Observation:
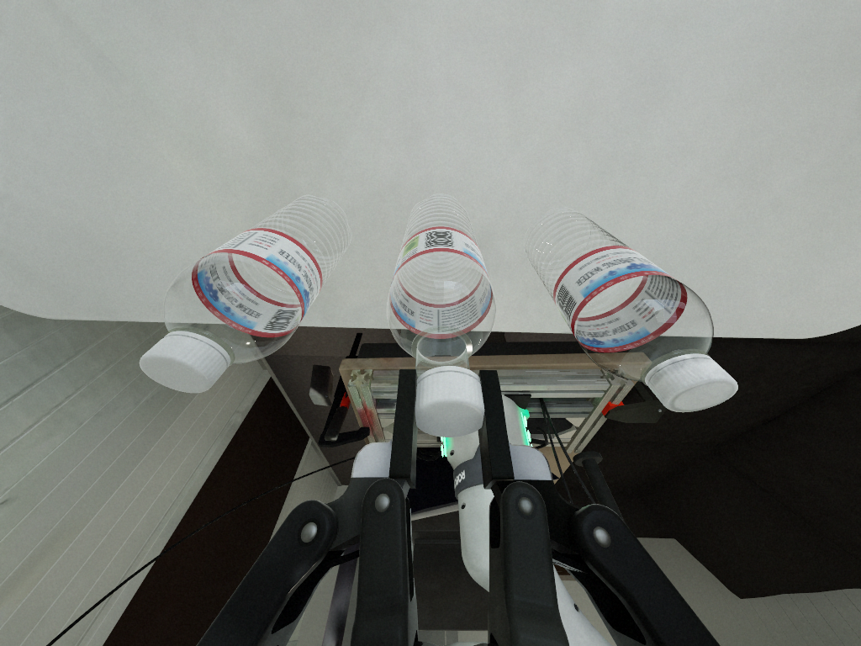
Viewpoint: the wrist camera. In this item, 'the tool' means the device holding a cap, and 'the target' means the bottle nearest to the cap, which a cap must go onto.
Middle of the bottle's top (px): (441, 350)
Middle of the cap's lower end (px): (448, 388)
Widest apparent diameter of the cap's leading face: 68 px
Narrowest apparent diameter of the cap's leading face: 41 px
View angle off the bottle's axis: 47 degrees
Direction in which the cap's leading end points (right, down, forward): [0.02, -0.63, 0.78]
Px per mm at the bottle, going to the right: 2.1
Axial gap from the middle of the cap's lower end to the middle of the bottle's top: 21.7 mm
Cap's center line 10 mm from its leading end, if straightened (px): (449, 410)
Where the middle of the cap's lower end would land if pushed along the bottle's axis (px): (446, 350)
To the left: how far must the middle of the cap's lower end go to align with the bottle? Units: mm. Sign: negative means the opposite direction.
2.5
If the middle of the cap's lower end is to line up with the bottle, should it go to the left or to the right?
Left
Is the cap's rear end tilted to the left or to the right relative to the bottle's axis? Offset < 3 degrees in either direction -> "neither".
neither
